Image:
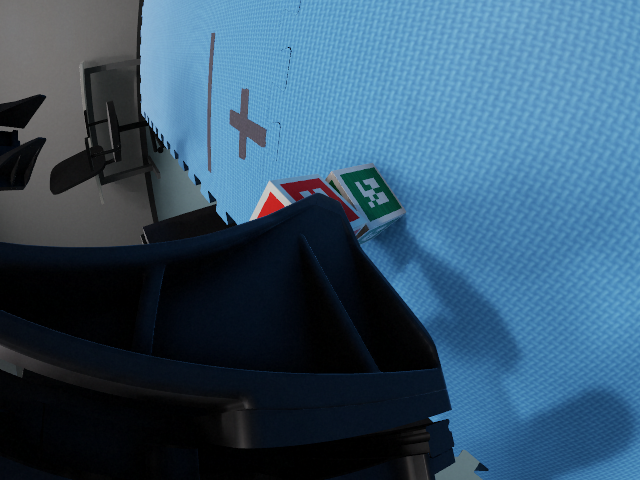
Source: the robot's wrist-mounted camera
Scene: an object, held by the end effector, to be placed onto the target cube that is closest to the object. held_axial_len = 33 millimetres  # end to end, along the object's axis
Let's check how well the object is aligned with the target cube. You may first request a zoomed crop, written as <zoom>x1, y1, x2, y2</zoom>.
<zoom>250, 130, 430, 310</zoom>
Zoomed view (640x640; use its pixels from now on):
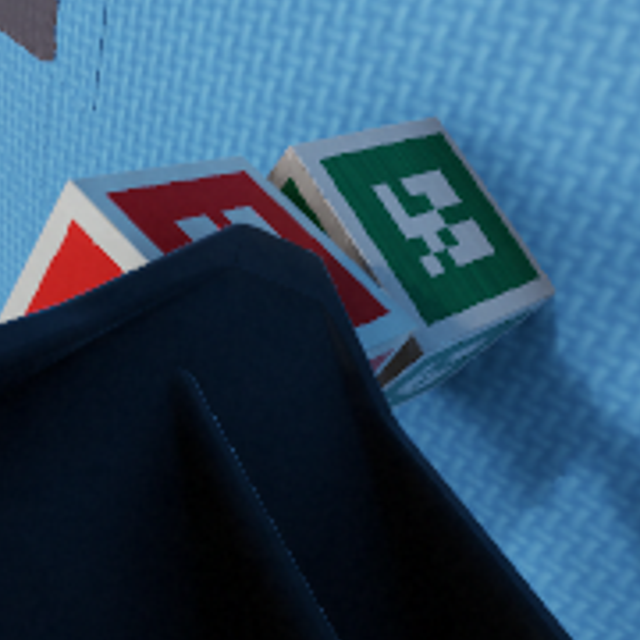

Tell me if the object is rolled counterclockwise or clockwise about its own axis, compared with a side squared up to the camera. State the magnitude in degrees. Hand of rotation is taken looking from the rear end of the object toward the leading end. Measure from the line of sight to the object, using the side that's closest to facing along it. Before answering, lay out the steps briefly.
Across its leading end, its midline runs from (185, 245) to (347, 412)
Square to the camera, that would run from (220, 212) to (306, 439)
So it's rolled about 28° counterclockwise
Answer: 28° counterclockwise

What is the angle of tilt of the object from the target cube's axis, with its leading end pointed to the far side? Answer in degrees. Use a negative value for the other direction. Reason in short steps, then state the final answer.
If it were straight, the object would be seen about 52° from end-on
It's seen about 36° from end-on
Its rear end leans 52 - 36 = 16° to the near side, so its leading end points to the far side
Answer: 16

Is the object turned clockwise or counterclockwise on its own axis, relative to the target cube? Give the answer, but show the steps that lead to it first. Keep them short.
Across its leading end, its midline runs from (185, 245) to (347, 412)
Matched to the target cube, that would run from (197, 230) to (333, 425)
So it's rolled about 11° counterclockwise
Answer: Counterclockwise
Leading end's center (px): (264, 325)
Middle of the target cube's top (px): (294, 309)
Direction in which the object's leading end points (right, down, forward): [0.56, -0.26, 0.78]
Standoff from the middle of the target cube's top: 6.2 mm
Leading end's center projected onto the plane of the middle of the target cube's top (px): (296, 313)
